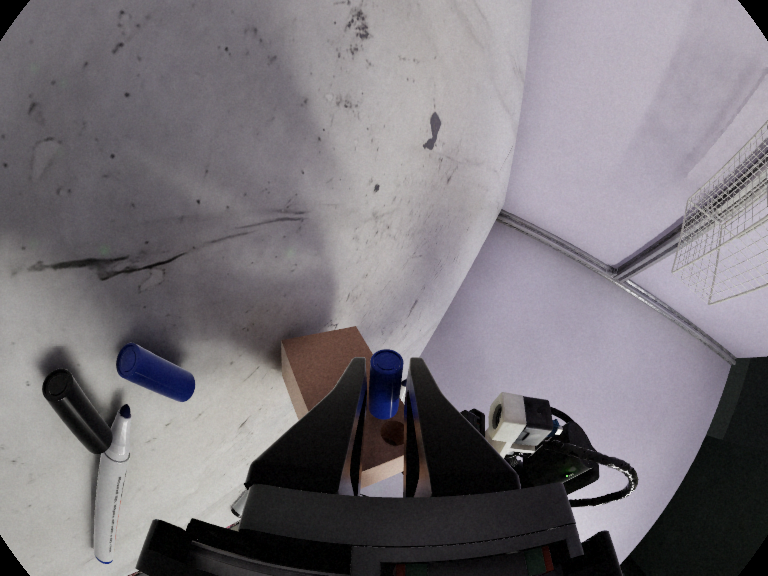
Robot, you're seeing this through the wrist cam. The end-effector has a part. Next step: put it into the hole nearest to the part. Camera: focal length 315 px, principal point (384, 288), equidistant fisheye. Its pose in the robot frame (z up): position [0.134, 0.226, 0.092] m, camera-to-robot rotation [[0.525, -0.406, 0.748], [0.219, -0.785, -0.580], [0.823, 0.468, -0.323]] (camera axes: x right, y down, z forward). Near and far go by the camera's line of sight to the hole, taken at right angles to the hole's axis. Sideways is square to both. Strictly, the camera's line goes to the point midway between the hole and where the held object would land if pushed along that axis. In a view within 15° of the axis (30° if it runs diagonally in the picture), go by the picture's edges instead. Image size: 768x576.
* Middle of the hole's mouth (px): (394, 432)
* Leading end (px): (383, 406)
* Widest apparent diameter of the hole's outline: 29 px
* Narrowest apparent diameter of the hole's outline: 24 px
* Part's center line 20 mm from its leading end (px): (385, 382)
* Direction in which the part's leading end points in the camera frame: [-0.04, 0.80, 0.60]
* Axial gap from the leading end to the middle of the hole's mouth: 15.4 mm
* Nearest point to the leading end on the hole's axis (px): (402, 418)
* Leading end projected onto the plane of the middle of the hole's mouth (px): (376, 422)
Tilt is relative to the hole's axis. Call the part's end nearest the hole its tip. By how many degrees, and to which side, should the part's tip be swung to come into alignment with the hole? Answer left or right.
9 degrees, left
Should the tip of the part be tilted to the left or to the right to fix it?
The tip should be tilted to the left.
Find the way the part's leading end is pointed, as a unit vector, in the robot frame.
[0.10, -0.98, 0.14]
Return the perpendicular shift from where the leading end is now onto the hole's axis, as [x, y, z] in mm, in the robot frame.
[0.6, 0.0, 10.6]
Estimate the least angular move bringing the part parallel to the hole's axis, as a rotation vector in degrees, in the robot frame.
[8, 0, -6]
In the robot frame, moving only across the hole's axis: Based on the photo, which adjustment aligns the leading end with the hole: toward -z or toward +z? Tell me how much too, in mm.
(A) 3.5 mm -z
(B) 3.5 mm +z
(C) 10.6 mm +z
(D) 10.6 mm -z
C
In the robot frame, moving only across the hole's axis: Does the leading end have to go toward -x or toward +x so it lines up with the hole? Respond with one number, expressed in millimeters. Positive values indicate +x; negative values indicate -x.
+0.6
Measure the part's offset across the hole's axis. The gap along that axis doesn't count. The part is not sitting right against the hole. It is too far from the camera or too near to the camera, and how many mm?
Too far from the camera, by 1.2 mm.
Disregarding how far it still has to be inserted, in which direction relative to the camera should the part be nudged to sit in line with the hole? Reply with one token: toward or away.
toward
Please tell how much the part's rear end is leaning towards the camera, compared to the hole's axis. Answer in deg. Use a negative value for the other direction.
+5
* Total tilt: 10°
